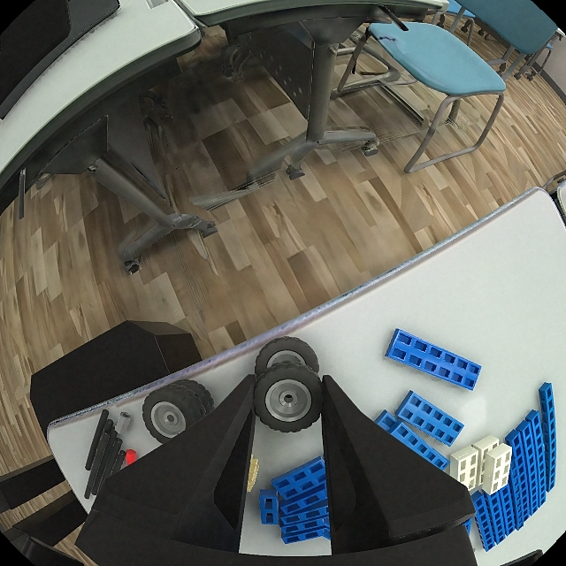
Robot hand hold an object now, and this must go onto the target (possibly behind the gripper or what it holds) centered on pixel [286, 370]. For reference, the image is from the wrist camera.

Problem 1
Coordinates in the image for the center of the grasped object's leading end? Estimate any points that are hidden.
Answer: (289, 391)
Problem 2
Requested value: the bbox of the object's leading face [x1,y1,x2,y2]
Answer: [256, 359, 322, 421]
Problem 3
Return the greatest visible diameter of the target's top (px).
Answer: 63
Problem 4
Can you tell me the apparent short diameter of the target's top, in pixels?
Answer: 61
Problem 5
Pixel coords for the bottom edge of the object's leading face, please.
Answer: (288, 421)
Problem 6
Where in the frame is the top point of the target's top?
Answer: (286, 338)
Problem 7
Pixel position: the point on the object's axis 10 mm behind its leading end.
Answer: (288, 398)
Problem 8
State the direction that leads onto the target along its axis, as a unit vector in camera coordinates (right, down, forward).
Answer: [0.05, 0.16, 0.99]
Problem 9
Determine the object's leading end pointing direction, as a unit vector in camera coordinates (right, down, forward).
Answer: [0.04, 0.14, 0.99]
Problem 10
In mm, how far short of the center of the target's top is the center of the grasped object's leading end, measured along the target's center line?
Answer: Can't tell exactly when looking along the axis: probably 0 to 10 mm. A look from the side would help.
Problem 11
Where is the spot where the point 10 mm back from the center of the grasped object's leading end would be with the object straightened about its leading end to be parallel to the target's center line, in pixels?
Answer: (288, 398)
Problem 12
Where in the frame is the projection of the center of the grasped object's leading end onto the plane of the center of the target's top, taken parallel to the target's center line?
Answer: (289, 390)
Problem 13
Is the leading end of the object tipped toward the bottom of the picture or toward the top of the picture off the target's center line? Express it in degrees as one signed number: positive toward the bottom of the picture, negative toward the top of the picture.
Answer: -1
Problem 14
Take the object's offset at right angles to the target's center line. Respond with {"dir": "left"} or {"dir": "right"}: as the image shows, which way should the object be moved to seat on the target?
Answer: {"dir": "left"}
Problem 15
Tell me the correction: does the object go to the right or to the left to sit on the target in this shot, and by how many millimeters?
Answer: To the left, 1 millimeter
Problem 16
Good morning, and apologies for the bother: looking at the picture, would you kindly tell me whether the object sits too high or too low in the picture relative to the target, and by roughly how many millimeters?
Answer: Too low, by 10 mm
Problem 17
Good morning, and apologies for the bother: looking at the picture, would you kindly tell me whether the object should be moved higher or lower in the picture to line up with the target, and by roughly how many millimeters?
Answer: Higher, by 10 mm
